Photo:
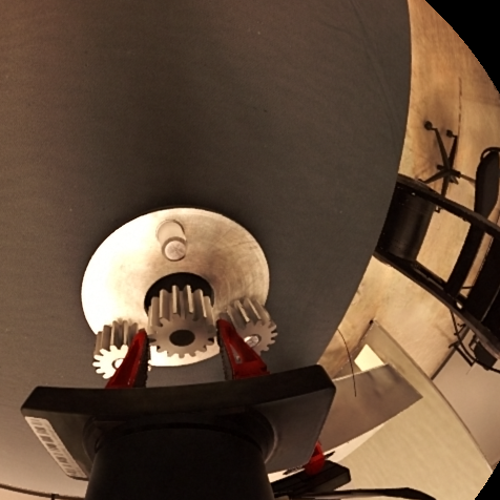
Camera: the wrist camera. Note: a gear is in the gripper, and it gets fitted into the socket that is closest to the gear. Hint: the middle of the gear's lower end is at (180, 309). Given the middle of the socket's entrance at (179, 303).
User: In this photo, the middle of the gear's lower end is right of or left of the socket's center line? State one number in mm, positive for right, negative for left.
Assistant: -0.6
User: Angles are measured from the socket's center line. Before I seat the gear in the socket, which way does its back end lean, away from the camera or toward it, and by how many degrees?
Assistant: Away from the camera, by 3 degrees.
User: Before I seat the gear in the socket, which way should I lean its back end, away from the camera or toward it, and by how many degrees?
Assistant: Toward the camera, by 3 degrees.
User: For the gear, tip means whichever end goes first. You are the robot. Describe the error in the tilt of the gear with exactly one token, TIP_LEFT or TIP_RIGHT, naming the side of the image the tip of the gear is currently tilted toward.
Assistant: TIP_RIGHT
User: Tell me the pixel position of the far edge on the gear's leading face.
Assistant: (185, 330)
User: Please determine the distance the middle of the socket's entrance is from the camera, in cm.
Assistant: 18.3 cm
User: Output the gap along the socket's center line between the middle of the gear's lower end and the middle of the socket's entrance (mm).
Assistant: 9.9
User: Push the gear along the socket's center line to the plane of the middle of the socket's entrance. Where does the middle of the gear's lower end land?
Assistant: (178, 300)
